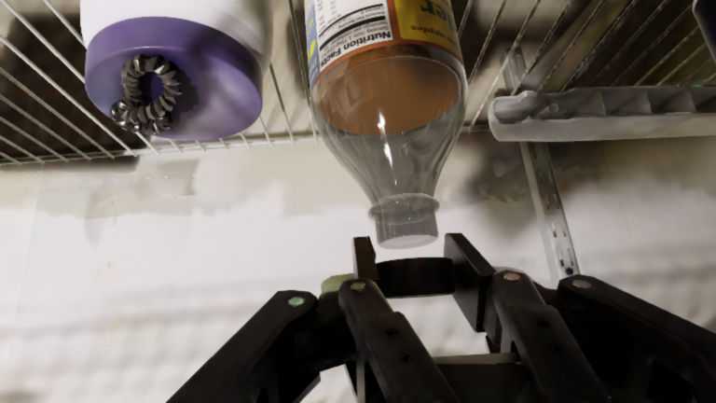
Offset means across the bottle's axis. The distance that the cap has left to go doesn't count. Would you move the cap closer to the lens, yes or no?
No
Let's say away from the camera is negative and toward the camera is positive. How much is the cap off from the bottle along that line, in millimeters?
+3.4 mm
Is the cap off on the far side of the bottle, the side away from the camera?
No
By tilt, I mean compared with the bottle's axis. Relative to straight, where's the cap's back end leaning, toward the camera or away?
It's leaning away from the camera.
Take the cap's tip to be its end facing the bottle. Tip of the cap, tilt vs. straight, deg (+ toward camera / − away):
4°
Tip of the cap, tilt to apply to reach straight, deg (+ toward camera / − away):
-4°
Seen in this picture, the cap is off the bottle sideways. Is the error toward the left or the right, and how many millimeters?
Toward the right, 0.9 mm
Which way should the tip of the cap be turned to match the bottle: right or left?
Left
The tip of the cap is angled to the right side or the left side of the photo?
It is angled to the right side.
